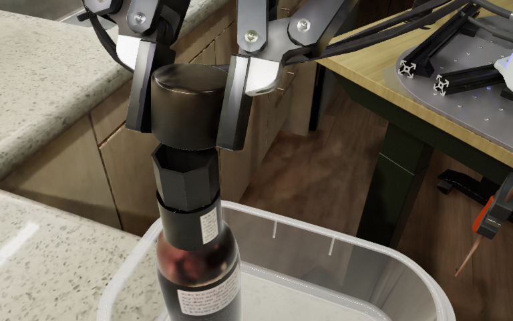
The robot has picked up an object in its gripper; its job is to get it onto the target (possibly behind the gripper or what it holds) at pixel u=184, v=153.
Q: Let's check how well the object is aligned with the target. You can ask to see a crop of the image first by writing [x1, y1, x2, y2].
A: [80, 60, 250, 230]
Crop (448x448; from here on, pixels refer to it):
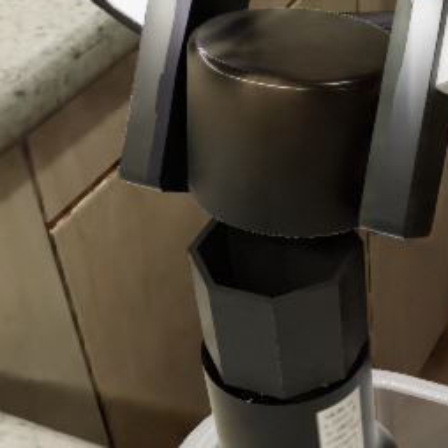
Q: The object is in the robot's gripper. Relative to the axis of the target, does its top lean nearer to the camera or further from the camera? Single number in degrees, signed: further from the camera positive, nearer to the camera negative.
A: 8
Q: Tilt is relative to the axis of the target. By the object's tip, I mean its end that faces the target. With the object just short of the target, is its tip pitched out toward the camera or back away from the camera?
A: Out toward the camera
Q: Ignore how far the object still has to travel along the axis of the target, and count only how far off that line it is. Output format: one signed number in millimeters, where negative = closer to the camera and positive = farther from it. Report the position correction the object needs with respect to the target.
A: -6.5
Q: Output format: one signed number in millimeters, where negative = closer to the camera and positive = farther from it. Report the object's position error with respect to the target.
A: 6.5
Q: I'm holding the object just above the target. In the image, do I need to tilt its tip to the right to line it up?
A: Yes
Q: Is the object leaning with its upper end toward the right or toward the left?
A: Its upper end is leaning toward the right.
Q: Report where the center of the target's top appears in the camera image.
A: (275,245)
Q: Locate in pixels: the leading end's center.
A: (293,186)
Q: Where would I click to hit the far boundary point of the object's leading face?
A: (286,142)
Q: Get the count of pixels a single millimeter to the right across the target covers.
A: 6.1
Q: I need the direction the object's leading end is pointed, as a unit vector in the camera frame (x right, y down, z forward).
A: [-0.11, 0.85, 0.52]
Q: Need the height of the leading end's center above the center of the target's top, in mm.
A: 6.8 mm
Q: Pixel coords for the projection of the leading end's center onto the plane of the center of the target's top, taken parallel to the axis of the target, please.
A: (296,219)
